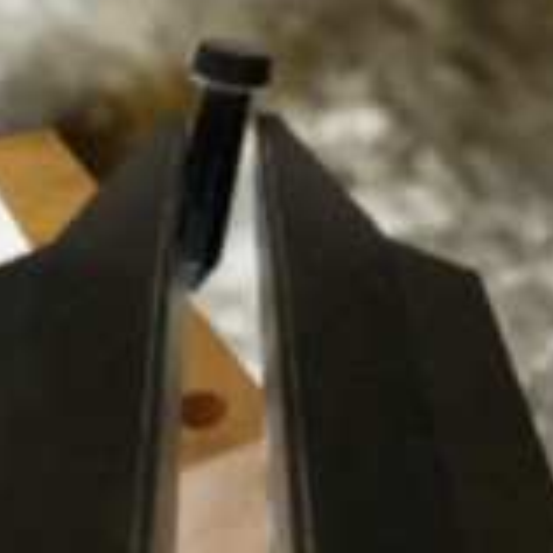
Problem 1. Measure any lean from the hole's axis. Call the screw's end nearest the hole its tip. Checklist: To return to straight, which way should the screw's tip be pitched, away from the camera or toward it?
The tip should be pitched 12° away from the camera.
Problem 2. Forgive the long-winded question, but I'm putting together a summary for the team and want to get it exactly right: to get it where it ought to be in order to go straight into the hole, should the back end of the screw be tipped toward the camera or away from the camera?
Toward
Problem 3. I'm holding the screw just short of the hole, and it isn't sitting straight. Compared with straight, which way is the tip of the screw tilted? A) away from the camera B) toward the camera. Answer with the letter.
B
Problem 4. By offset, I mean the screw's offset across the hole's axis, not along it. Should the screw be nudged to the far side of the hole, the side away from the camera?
Yes
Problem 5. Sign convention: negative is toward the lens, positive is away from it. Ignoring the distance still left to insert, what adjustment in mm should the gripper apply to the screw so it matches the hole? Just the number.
5
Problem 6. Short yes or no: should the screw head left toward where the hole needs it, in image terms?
No
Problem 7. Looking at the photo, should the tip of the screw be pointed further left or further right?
It should be pointed further right.
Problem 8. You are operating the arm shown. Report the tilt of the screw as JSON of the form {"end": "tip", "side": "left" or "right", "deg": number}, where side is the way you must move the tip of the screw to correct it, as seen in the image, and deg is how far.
{"end": "tip", "side": "right", "deg": 12}
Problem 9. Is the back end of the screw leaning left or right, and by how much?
Right, 12°
